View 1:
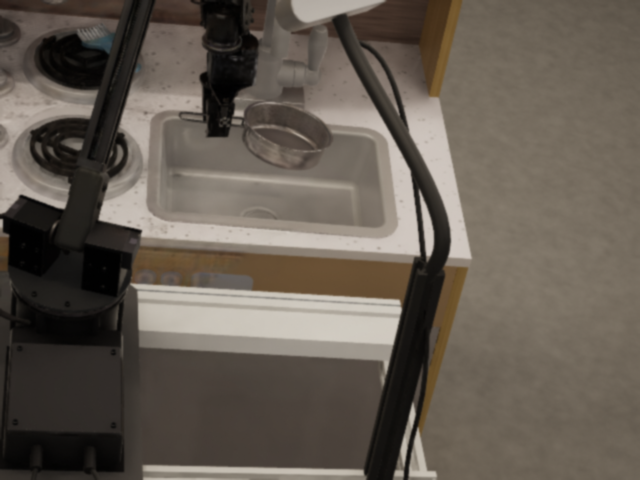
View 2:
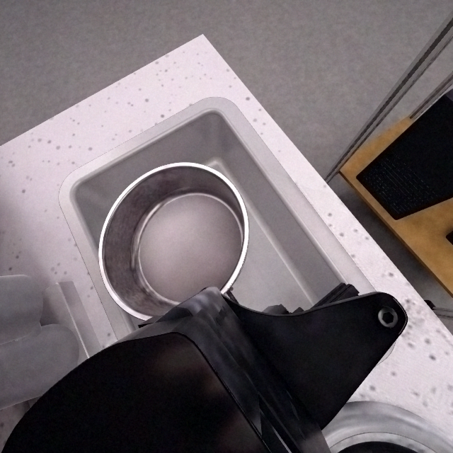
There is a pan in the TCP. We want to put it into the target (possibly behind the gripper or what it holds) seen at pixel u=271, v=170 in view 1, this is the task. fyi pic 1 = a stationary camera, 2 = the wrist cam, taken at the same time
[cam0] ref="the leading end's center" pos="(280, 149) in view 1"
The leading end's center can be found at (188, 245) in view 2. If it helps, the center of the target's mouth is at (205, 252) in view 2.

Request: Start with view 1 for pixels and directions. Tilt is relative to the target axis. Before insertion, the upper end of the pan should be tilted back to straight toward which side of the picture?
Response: Left

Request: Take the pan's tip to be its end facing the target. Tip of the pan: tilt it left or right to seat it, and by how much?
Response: Right by 8°

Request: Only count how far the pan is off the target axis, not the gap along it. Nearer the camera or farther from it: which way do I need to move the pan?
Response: Nearer the camera.
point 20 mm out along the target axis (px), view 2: (201, 249)
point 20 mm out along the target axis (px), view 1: (274, 156)
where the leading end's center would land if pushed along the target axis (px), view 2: (195, 250)
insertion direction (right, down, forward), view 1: [-0.15, 0.75, 0.65]
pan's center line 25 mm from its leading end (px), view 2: (171, 236)
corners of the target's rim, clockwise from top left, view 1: (162, 115), (375, 134), (387, 228), (158, 210)

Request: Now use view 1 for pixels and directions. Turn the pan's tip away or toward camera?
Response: away

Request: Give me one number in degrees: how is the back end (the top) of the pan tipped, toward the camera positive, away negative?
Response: -9°
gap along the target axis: 25.1 mm
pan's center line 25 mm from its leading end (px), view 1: (287, 129)
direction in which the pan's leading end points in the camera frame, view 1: [-0.29, 0.81, 0.51]

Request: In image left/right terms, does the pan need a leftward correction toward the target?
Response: Yes
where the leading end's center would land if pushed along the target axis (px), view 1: (277, 167)

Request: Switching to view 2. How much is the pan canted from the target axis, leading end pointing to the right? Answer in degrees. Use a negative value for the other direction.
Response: 11
